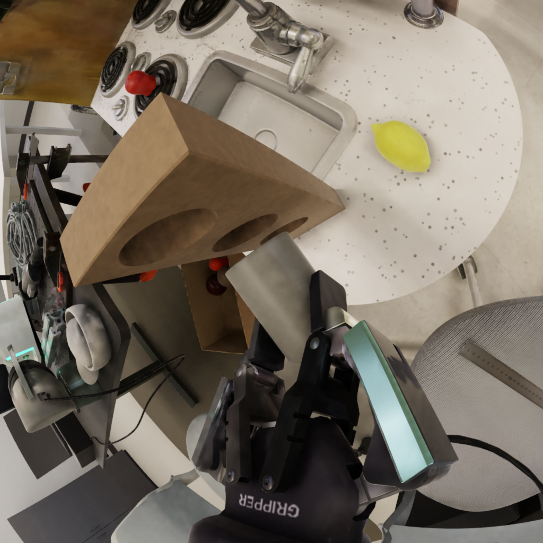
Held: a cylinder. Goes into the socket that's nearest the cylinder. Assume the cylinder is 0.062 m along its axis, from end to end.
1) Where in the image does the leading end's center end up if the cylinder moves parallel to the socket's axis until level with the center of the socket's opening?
x=244, y=231
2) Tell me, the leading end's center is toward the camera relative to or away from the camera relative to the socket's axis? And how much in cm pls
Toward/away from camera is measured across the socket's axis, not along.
Hard to tell from this view: somewhere between 1.5 cm toward and 0.3 cm toward. A closer look or another angle would help.
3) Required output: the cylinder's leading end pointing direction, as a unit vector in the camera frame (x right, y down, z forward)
[-0.58, -0.81, -0.01]
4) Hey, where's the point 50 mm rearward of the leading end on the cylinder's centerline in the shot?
x=306, y=323
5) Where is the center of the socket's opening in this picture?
x=245, y=233
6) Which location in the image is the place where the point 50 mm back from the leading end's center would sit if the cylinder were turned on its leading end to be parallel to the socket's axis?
x=297, y=331
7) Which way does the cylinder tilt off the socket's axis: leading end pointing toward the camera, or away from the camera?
Toward
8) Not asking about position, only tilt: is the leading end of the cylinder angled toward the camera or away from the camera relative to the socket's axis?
Toward
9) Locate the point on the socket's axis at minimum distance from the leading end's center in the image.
x=256, y=253
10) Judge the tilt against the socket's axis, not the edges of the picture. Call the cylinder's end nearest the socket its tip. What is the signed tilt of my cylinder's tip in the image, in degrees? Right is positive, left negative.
-7.9°
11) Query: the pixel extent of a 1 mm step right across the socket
1.7
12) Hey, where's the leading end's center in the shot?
x=255, y=252
